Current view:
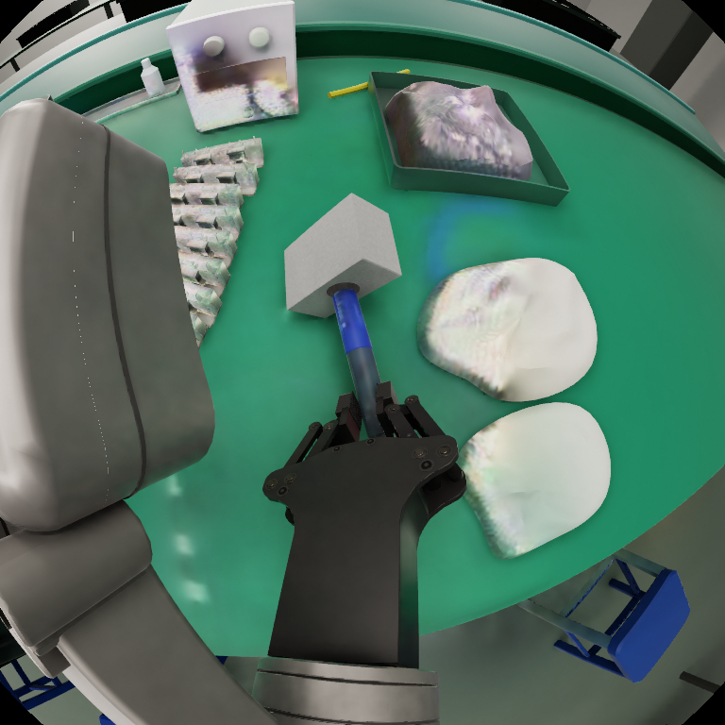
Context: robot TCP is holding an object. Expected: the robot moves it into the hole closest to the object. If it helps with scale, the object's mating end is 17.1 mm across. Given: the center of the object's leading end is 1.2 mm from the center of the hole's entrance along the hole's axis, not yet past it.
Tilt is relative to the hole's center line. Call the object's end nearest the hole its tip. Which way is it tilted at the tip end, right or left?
left

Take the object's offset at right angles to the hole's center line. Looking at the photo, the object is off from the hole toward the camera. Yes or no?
No

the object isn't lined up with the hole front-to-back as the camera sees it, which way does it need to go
forward, toward the camera

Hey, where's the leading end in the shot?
(343, 294)

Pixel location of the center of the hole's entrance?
(343, 290)

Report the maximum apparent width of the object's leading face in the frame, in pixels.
24

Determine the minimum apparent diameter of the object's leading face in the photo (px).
11

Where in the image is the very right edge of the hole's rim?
(360, 288)

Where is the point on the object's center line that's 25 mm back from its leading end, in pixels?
(352, 327)

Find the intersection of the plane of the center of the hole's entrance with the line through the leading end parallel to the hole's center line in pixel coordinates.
(343, 292)
